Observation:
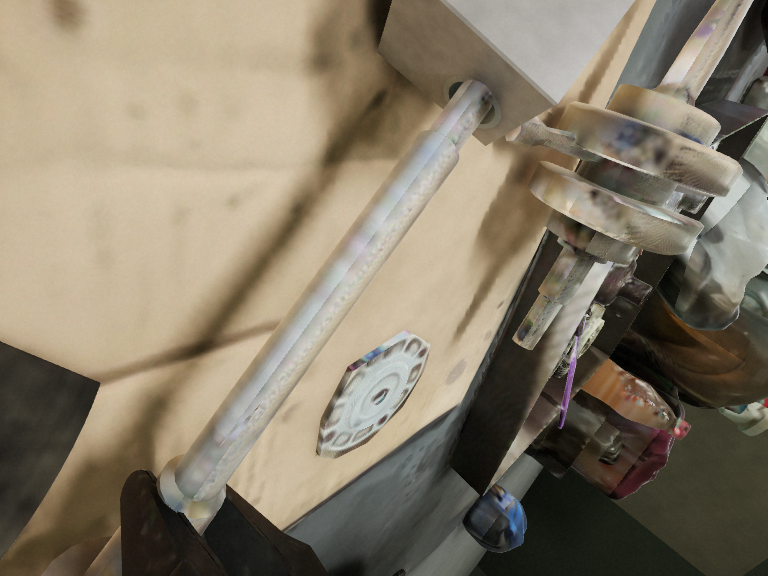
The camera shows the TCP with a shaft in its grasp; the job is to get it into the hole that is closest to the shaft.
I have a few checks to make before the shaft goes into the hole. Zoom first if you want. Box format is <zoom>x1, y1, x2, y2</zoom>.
<zoom>290, 30, 570, 310</zoom>
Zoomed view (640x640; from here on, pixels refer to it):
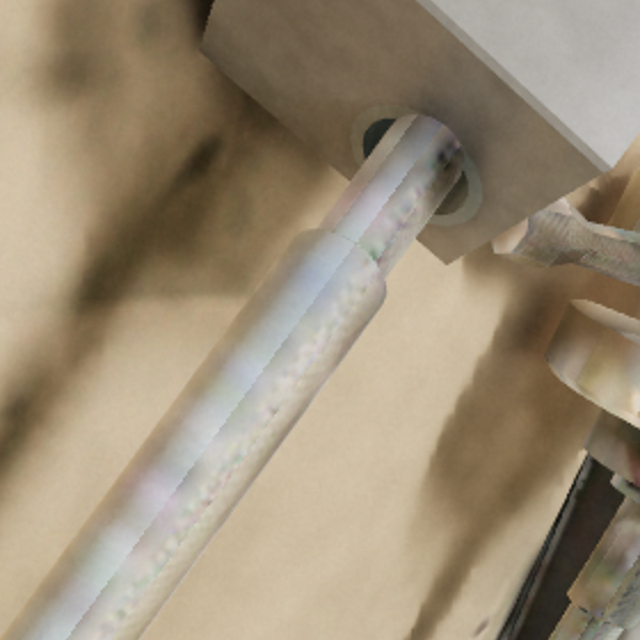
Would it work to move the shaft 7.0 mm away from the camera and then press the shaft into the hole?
Yes. It's already straight, so go ahead.
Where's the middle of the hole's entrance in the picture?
(413, 169)
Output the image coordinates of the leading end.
(426, 150)
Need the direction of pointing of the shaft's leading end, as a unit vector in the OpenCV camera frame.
[0.58, -0.81, 0.02]
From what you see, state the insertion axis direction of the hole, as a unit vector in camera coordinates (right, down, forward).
[0.60, -0.80, 0.00]
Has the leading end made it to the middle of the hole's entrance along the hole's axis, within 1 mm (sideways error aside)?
Yes
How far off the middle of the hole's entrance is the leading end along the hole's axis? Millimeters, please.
0.8 mm
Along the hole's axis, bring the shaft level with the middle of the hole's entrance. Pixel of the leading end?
(430, 144)
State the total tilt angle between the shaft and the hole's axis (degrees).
2°
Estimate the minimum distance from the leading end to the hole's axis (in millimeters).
7.0 mm
